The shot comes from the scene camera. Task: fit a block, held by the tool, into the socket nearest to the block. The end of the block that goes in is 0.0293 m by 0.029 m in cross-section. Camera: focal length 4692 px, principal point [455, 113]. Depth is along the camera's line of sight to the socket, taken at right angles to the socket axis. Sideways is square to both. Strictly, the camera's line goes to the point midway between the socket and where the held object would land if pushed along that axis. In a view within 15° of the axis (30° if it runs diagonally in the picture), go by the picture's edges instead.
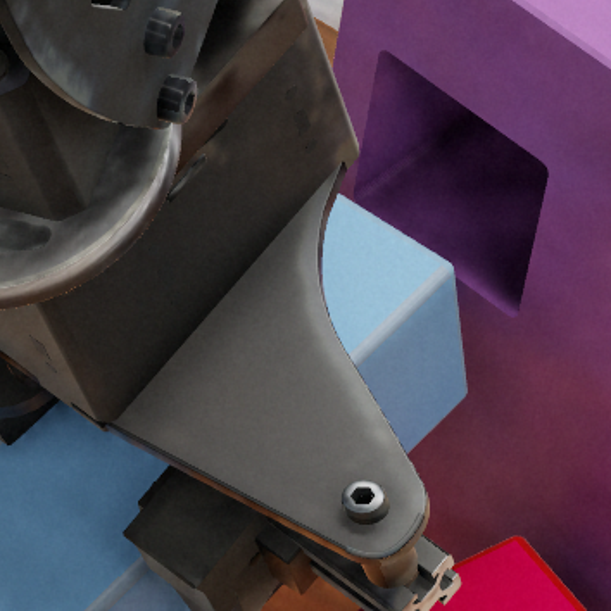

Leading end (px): [383, 277]
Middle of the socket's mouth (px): [448, 184]
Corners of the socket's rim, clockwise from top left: [379, 45], [550, 167], [516, 321], [352, 200]
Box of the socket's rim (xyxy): [352, 45, 550, 321]

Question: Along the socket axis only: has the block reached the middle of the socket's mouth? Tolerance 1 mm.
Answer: No
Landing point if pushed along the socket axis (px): [436, 238]
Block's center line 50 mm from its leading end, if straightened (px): [125, 467]

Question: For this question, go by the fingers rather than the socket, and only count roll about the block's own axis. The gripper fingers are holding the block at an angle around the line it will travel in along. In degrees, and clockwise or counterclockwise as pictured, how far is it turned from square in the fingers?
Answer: 5.9 degrees, counterclockwise

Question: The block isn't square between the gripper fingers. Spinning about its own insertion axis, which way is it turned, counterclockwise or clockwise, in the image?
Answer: counterclockwise

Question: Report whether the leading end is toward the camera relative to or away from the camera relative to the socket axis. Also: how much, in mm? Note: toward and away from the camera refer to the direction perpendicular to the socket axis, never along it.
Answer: Away, 9.6 mm

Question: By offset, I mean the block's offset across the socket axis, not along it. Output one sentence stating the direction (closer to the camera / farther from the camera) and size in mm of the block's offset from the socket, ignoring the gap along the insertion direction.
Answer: The block is 9.6 mm farther from the camera.

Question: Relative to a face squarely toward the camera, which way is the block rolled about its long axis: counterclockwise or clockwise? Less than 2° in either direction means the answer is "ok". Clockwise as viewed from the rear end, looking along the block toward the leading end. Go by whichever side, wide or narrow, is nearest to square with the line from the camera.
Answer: Counterclockwise

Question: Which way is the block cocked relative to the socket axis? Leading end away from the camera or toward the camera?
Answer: Toward

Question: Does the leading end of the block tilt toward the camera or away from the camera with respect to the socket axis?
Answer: Toward

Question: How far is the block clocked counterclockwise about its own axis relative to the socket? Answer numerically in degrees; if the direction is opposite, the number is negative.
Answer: +5.8

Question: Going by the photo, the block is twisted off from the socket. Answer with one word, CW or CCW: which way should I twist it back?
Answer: CW

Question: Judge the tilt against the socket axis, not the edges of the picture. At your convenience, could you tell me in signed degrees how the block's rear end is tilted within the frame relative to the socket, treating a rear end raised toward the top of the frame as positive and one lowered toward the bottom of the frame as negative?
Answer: -6.9°
